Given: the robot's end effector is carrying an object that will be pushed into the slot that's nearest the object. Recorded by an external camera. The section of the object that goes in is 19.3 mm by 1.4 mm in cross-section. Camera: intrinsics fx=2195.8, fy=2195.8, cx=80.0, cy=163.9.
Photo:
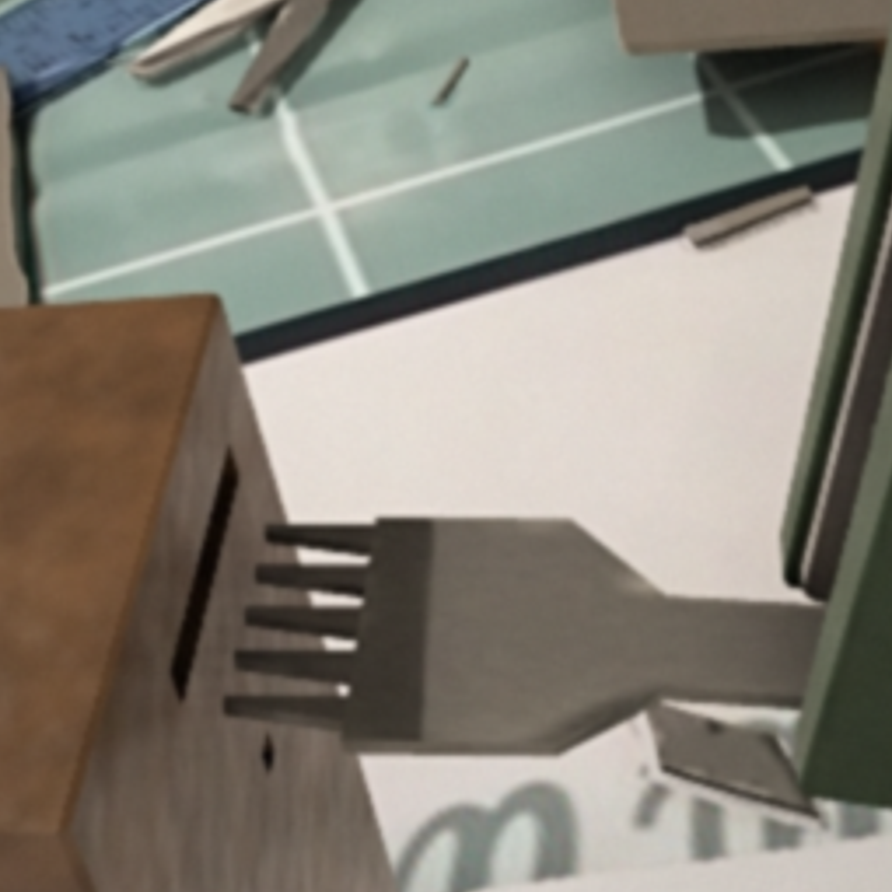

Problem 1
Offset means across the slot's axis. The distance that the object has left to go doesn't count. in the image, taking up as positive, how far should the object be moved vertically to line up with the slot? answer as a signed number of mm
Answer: +3.2 mm
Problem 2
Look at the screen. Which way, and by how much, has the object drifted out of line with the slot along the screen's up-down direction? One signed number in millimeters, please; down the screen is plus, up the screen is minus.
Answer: +3.2 mm
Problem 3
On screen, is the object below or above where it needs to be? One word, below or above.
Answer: below
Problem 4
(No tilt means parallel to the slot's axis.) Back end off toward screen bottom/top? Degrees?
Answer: Toward screen bottom, 5°
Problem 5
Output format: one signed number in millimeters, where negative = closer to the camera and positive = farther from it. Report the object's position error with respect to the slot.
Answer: 2.5
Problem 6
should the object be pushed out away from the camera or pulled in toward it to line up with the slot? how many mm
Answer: pulled in toward the camera, 2.5 mm
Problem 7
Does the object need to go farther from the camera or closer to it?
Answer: Closer to the camera, by 2.5 mm.
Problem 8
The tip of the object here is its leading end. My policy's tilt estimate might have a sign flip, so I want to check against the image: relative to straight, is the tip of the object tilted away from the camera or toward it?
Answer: The tip is tilted toward the camera.
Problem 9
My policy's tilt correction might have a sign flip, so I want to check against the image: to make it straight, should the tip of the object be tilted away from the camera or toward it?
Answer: The tip should be tilted away from the camera.
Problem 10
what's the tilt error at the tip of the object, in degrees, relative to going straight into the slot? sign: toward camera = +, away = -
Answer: +7°
